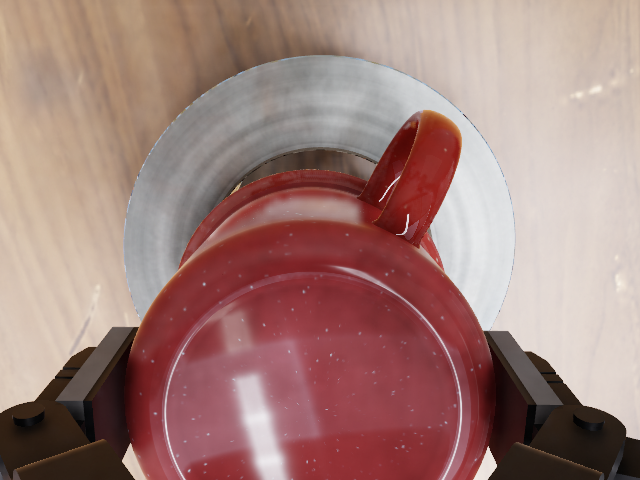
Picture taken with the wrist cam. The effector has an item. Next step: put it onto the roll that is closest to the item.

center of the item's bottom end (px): (311, 305)
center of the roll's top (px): (318, 261)
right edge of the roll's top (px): (513, 271)
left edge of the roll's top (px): (122, 252)
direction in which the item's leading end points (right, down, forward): [-0.01, -0.18, 0.98]
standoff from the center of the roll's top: 16.1 mm
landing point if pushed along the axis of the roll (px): (312, 289)
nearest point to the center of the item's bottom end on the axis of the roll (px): (317, 275)
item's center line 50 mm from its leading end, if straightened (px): (307, 376)

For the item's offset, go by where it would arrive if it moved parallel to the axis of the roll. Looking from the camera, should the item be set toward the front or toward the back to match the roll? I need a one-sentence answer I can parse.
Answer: It should be set toward the front.

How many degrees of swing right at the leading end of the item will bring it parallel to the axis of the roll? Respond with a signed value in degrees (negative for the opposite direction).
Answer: 1

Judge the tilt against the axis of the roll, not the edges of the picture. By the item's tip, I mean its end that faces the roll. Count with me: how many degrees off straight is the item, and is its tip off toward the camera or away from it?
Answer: 4 degrees, away from the camera.

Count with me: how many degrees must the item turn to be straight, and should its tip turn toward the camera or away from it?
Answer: 4 degrees, toward the camera.

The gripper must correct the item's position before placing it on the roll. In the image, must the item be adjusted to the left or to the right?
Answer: To the right

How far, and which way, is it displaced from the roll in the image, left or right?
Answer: 1.7 mm left
